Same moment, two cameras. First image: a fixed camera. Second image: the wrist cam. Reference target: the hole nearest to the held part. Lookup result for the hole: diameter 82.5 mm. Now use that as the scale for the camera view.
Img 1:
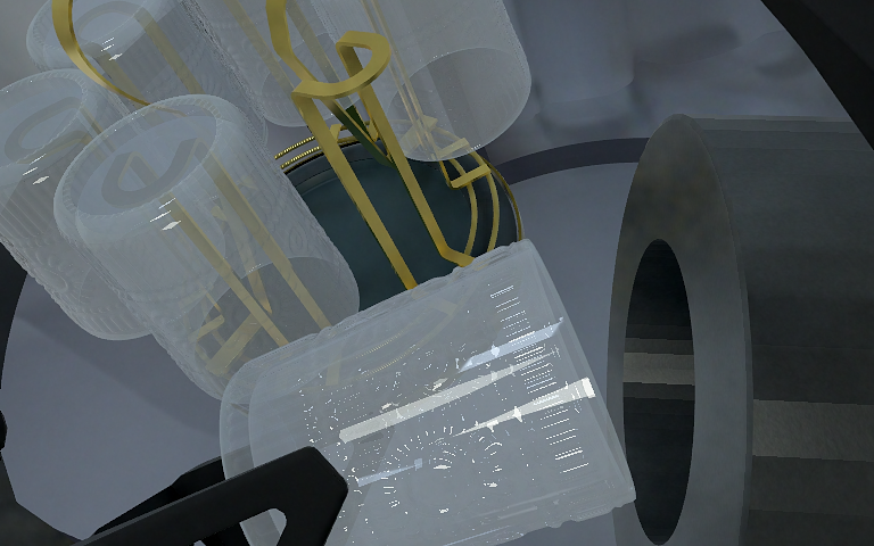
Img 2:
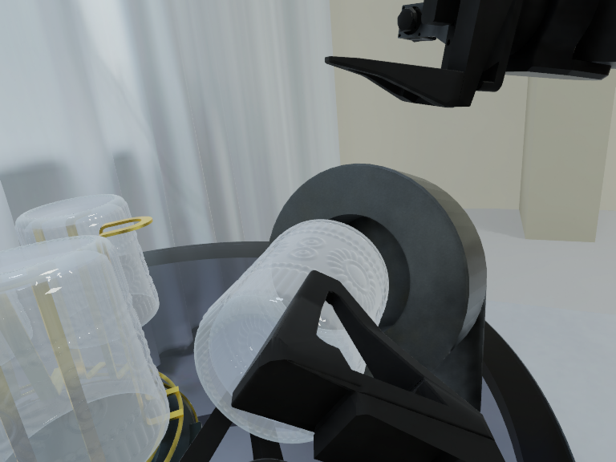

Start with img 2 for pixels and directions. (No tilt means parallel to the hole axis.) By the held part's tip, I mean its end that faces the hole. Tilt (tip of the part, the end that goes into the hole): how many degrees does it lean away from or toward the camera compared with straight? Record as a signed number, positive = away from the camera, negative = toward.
12.7°

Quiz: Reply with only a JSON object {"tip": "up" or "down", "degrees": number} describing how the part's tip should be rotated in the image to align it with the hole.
{"tip": "down", "degrees": 20.5}

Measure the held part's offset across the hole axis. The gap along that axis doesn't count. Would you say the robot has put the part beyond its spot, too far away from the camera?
Yes

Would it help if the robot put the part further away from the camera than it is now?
No

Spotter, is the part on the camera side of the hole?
No

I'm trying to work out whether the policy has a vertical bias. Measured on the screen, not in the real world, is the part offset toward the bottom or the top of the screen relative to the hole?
Top

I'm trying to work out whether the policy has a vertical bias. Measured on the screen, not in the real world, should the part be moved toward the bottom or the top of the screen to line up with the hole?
Bottom
